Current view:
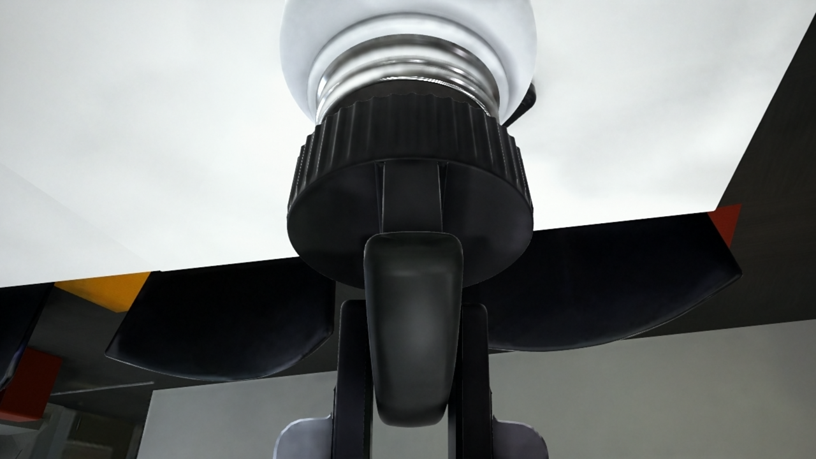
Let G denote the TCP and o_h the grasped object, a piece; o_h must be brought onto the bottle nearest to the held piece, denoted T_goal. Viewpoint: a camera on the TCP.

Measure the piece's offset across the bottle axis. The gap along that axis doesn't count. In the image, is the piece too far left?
No
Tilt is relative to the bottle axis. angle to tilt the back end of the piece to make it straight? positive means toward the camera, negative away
-4°
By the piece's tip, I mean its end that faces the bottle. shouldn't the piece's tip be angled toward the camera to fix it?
yes
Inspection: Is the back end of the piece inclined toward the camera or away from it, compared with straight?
The back end is inclined 4° toward the camera.
